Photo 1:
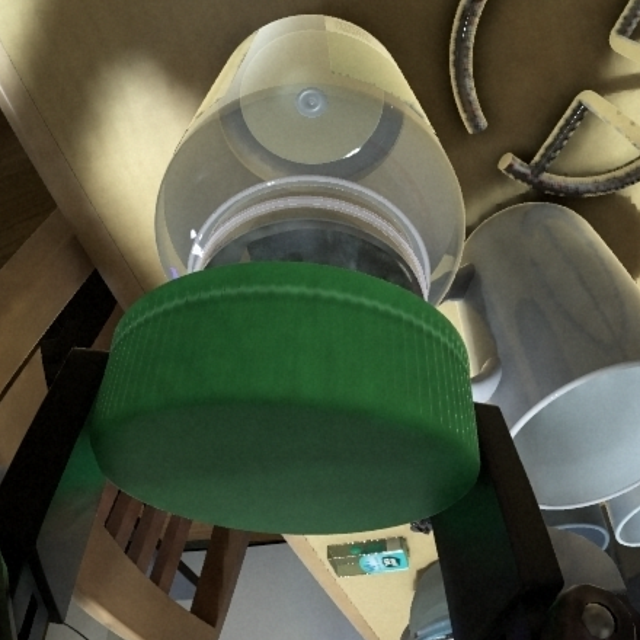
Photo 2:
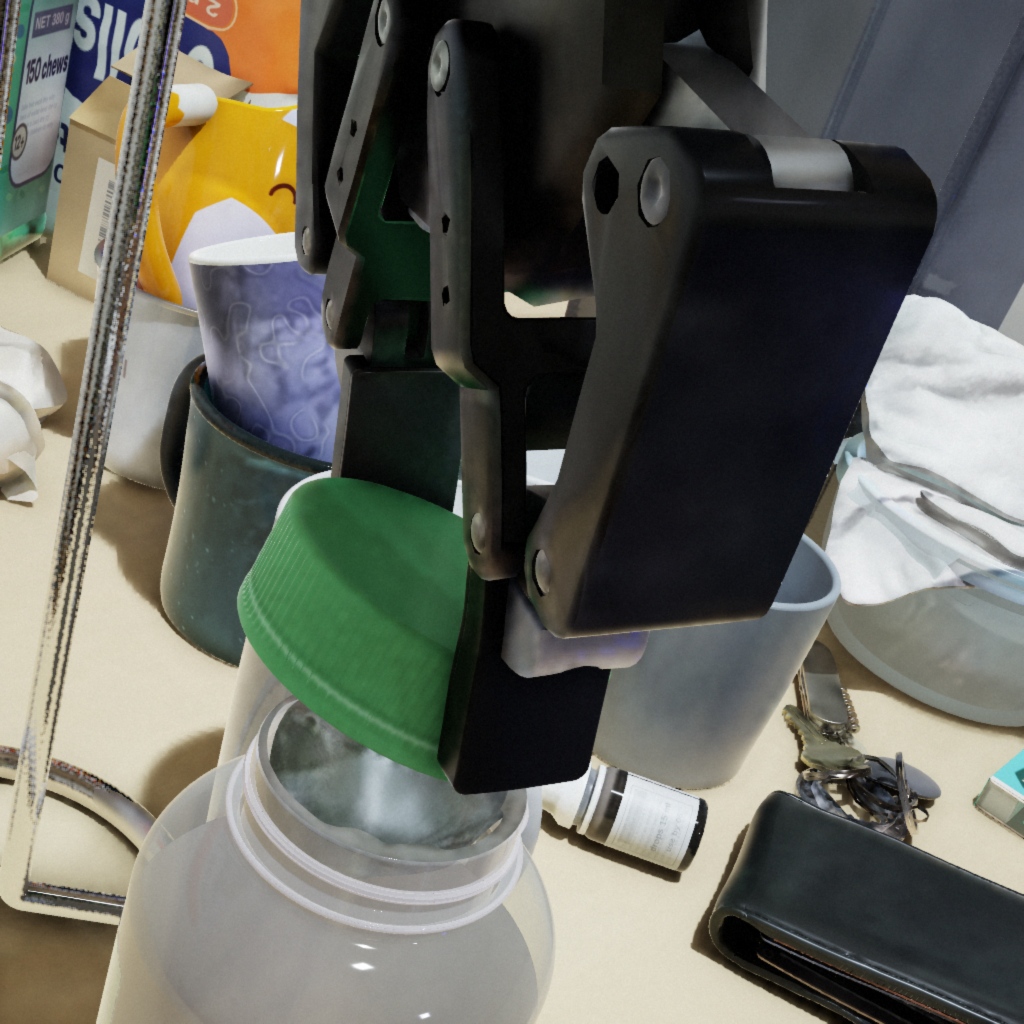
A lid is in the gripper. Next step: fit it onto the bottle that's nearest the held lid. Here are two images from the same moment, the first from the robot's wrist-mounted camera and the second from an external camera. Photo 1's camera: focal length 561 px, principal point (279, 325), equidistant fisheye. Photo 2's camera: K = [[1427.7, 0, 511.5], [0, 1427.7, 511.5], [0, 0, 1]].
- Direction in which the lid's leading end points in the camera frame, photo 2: [-0.49, 0.82, 0.29]
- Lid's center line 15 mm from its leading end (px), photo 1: (283, 464)
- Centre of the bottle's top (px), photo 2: (395, 764)
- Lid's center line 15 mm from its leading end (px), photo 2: (445, 596)

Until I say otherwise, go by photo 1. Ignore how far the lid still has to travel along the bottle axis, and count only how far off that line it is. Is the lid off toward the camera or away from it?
toward

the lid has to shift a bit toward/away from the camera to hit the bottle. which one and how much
away, 7.0 mm
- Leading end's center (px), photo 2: (401, 670)
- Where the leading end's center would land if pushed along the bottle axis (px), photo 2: (366, 780)

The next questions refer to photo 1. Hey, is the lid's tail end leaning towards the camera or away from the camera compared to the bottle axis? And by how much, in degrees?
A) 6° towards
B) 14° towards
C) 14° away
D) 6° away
C
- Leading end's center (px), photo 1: (289, 380)
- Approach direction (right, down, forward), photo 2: [-0.29, 0.86, 0.43]
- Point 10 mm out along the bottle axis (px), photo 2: (409, 719)

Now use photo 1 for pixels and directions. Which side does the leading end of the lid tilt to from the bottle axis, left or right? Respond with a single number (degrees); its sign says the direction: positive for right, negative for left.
1
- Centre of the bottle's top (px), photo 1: (307, 323)
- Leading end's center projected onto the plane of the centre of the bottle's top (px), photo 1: (293, 295)
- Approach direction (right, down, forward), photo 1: [0.05, -0.64, 0.76]
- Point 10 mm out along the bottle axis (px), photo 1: (307, 356)
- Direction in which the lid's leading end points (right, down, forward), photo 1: [0.07, -0.81, 0.58]

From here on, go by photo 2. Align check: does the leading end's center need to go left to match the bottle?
No

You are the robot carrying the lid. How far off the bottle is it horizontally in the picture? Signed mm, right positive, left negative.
-3.8 mm
